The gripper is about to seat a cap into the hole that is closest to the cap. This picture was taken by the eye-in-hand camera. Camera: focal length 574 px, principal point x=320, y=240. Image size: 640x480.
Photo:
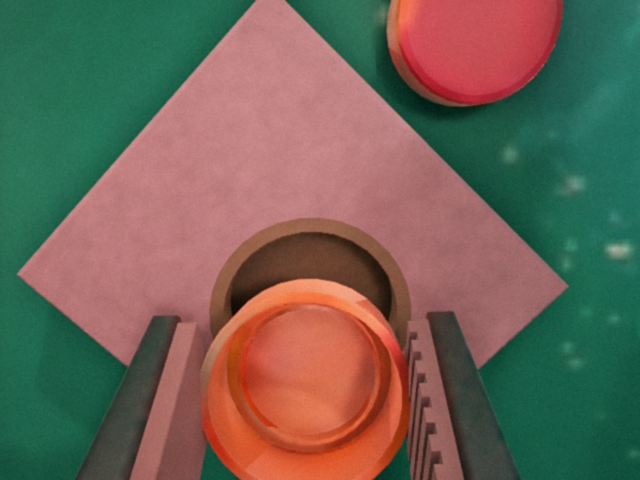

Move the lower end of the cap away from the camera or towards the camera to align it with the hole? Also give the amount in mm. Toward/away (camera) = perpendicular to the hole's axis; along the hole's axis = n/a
towards, 5.5 mm
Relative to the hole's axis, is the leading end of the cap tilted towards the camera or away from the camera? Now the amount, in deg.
away, 9 degrees
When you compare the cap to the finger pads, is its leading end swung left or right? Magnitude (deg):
left, 1 degree
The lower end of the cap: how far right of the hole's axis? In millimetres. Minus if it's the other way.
0.3
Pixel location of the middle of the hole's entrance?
x=310, y=316
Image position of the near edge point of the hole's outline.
x=314, y=230
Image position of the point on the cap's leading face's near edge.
x=314, y=278
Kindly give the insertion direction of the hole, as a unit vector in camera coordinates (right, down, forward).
[0.00, -0.21, 0.98]
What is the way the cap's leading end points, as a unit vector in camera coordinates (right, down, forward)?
[0.00, -0.06, 1.00]
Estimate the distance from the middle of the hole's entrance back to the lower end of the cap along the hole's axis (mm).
11.7 mm
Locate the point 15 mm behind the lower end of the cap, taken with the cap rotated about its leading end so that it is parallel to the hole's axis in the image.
x=307, y=411
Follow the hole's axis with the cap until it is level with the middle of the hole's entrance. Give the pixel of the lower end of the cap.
x=310, y=343
